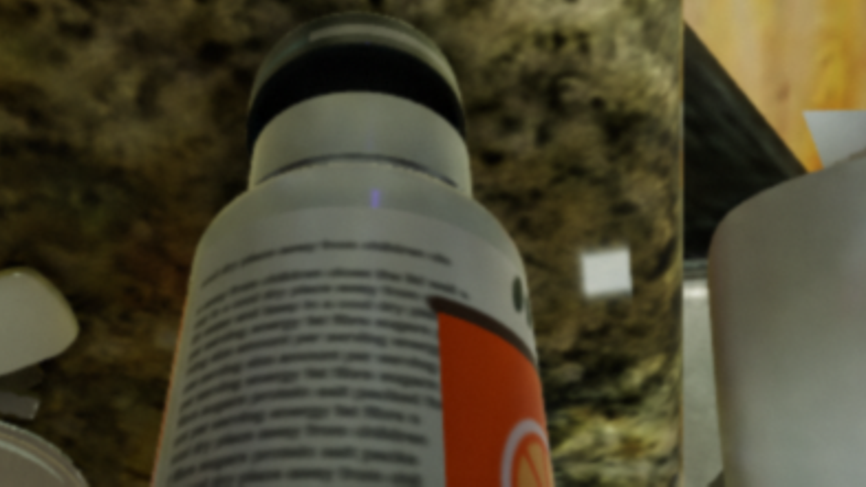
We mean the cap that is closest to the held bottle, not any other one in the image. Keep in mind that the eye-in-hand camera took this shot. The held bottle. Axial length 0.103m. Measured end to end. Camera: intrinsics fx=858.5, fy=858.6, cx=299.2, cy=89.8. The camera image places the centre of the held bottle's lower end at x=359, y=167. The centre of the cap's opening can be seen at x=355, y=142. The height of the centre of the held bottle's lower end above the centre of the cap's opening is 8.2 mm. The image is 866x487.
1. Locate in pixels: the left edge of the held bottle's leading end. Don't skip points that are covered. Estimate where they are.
x=253, y=165
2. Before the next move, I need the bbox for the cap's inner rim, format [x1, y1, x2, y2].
[252, 50, 459, 223]
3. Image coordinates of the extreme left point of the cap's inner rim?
x=251, y=144
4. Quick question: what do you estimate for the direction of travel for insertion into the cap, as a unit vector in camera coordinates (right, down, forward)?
[0.04, -0.49, 0.87]
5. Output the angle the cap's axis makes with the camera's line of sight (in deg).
33°
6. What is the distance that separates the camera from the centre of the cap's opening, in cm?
15.5 cm
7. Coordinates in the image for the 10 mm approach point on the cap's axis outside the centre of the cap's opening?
x=356, y=174
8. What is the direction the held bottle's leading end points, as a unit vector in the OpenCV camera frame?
[0.07, -0.71, 0.70]
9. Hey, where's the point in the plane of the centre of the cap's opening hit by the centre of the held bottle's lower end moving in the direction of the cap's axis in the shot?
x=358, y=140
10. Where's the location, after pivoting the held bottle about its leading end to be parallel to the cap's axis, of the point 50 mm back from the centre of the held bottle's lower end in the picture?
x=367, y=404
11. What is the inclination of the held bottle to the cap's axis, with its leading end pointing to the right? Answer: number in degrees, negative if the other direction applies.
3
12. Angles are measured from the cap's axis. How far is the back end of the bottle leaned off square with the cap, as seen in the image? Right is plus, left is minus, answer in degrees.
-3°
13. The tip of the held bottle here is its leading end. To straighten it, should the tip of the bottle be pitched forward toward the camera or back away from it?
The tip should be pitched back away from the camera.
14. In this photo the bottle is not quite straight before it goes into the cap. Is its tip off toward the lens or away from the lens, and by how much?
Toward the lens, 16°
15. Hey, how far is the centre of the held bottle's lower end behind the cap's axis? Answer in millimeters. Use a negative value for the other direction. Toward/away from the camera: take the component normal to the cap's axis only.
-0.2
